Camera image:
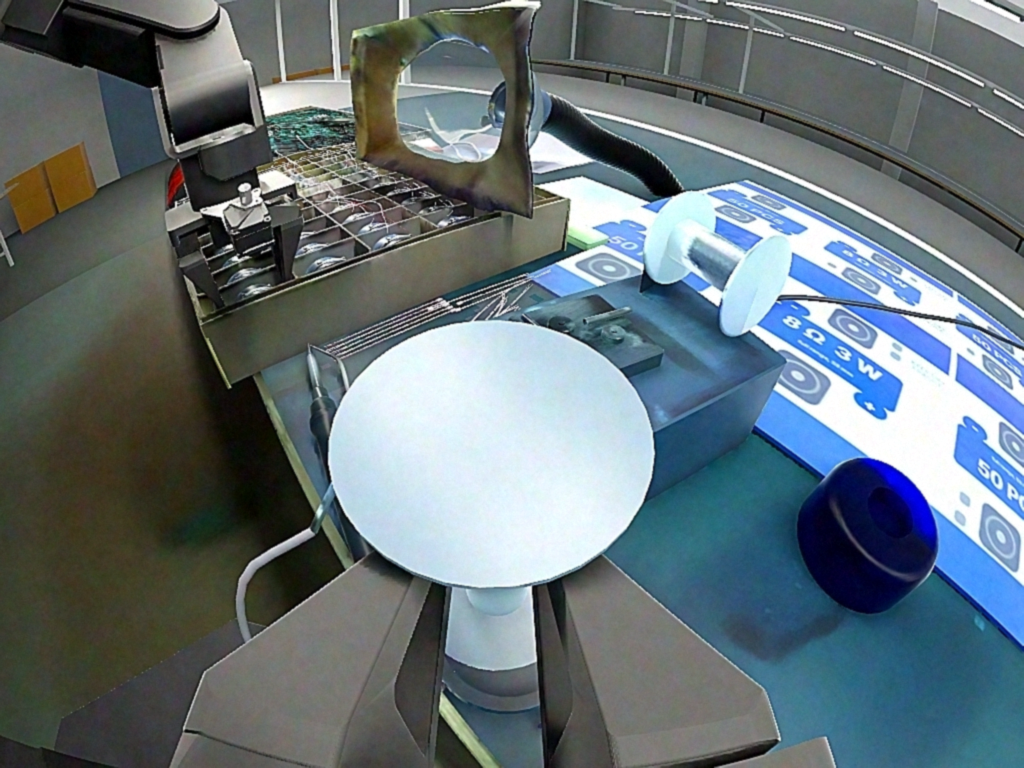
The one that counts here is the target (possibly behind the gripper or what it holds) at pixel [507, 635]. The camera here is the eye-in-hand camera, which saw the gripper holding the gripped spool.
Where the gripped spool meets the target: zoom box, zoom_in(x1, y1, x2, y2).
zoom_in(80, 178, 670, 768)
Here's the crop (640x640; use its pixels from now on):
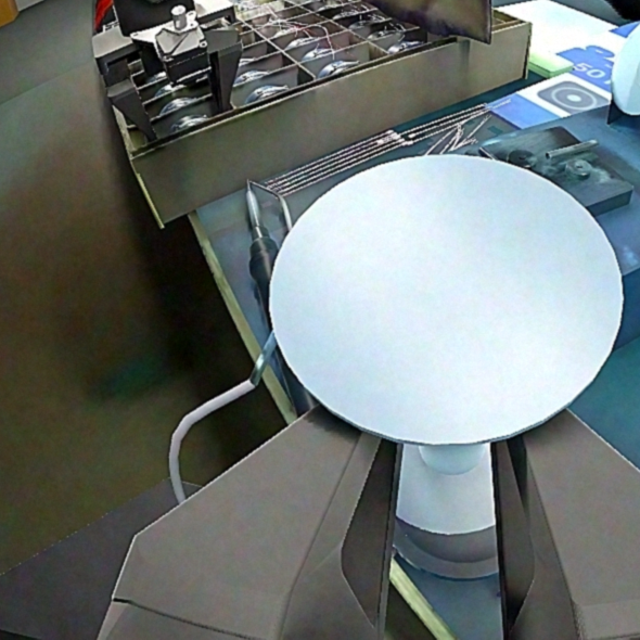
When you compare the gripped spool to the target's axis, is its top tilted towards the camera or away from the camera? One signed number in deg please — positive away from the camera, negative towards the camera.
-5
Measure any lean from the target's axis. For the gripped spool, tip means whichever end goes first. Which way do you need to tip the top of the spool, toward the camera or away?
away
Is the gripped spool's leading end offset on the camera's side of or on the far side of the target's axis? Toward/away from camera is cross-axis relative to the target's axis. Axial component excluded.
camera's side
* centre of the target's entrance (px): [463, 496]
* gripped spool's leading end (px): [452, 445]
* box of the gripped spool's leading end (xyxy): [361, 365, 543, 534]
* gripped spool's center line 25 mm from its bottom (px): [451, 417]
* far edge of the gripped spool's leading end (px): [456, 365]
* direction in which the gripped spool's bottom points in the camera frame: [-0.02, 0.68, 0.73]
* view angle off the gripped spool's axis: 17°
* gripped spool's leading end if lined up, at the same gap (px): [469, 427]
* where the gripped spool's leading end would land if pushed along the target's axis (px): [451, 509]
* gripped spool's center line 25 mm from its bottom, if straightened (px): [452, 410]
